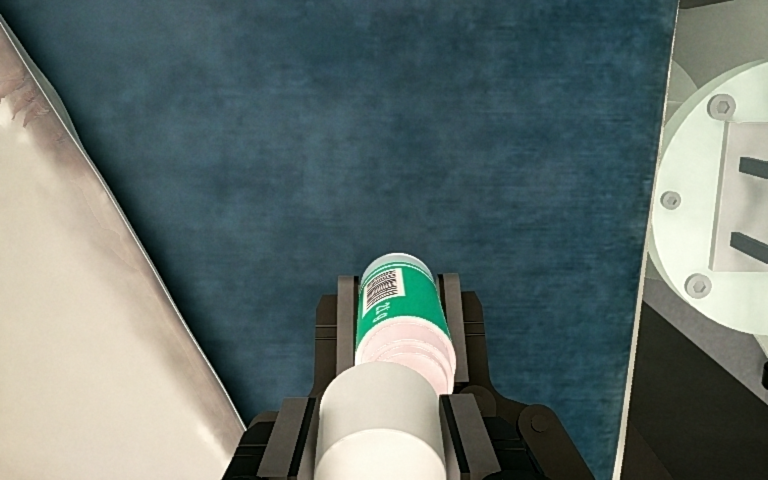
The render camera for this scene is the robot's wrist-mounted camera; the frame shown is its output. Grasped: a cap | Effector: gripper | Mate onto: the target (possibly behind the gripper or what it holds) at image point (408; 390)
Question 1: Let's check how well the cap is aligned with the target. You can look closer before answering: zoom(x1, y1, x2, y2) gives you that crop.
zoom(240, 240, 480, 480)
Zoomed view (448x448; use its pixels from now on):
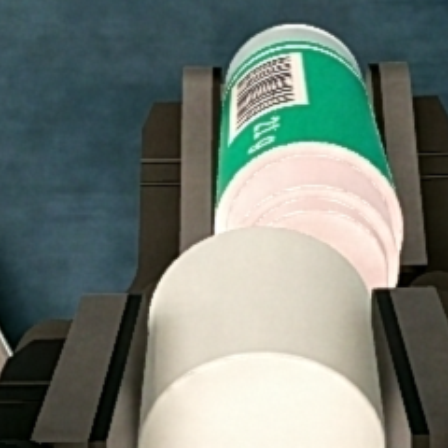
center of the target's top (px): [314, 281]
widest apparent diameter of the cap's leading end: 225 px
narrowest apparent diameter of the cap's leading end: 190 px
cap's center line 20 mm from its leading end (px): [262, 434]
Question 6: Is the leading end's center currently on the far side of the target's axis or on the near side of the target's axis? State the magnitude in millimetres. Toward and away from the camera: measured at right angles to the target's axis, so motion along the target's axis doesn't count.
near side, 1.0 mm
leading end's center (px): [261, 322]
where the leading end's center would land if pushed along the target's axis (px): [259, 277]
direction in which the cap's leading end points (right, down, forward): [-0.01, -0.37, 0.93]
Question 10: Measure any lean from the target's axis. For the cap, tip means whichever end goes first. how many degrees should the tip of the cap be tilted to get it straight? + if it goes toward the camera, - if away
-9°
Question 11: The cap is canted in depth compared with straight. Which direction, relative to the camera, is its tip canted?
Toward the camera
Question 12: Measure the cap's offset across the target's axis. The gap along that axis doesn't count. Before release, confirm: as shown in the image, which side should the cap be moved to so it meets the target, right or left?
Right
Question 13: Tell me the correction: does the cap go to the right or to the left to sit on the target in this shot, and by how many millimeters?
To the right, 6.8 millimeters
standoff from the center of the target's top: 12.8 mm
